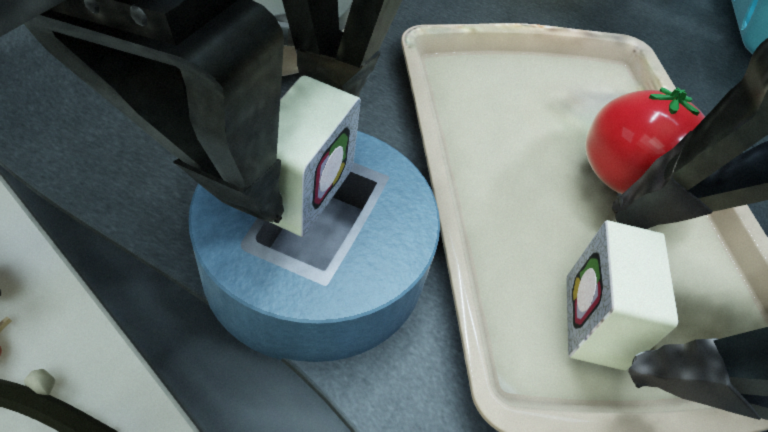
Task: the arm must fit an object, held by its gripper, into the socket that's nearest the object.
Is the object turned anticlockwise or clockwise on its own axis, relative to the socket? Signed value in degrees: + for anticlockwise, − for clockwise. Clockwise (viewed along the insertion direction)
-2.0

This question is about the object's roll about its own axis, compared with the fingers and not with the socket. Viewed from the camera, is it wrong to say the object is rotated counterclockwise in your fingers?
No

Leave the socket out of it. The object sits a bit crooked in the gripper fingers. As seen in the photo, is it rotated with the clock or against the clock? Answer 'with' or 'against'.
against

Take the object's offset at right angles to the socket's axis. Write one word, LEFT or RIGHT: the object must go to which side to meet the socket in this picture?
RIGHT

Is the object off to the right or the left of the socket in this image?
The left

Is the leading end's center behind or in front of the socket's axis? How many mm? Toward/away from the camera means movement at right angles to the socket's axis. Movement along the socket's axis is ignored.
Behind, 6.2 mm

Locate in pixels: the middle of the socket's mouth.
(318, 209)

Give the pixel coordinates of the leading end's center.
(302, 191)

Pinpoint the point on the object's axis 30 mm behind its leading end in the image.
(303, 129)

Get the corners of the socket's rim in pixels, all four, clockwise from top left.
(311, 155), (378, 182), (326, 272), (251, 239)

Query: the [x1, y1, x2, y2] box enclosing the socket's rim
[251, 155, 378, 272]

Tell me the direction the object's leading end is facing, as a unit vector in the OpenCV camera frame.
[-0.13, 0.60, 0.79]

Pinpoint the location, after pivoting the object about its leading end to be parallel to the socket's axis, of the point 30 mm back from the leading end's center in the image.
(303, 128)

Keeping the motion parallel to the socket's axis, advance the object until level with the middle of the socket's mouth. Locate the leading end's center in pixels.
(302, 195)
